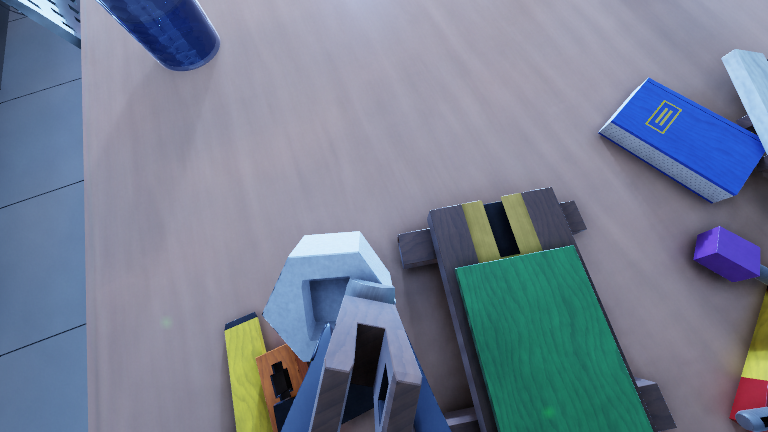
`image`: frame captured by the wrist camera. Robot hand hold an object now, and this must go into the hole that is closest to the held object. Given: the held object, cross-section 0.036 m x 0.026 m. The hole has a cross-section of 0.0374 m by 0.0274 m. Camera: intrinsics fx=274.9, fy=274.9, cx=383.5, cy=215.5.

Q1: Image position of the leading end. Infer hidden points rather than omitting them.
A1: (365, 315)
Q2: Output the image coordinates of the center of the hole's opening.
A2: (329, 309)
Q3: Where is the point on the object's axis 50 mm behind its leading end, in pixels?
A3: (365, 359)
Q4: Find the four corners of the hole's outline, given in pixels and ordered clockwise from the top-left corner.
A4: (300, 280), (351, 275), (356, 336), (308, 341)
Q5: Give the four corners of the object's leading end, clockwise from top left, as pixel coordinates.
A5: (348, 277), (395, 286), (382, 353), (334, 344)
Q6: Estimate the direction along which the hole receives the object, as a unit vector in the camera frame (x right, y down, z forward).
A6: [-0.07, -0.21, 0.98]
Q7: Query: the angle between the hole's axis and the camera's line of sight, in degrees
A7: 31°
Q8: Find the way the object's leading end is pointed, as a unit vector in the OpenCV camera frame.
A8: [-0.07, 0.04, 1.00]
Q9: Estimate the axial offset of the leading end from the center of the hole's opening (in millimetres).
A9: 6.5 mm
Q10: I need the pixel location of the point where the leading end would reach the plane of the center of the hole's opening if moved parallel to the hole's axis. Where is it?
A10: (365, 308)
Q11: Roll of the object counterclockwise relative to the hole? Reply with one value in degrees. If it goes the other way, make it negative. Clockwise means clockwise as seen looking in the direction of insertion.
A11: -16
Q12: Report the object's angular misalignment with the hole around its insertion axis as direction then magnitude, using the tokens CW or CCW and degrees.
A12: CW 16
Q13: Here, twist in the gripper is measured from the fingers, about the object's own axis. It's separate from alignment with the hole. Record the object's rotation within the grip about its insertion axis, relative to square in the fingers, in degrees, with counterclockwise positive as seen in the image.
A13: -13°
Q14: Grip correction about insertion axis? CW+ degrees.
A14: -13°
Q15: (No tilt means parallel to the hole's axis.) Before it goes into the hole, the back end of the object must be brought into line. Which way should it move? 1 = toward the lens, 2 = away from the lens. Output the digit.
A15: 2
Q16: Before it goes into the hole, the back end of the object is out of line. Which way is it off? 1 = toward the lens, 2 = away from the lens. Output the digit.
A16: 1
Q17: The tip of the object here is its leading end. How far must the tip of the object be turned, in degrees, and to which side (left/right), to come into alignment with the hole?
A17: 2 degrees, left
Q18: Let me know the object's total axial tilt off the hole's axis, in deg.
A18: 14°
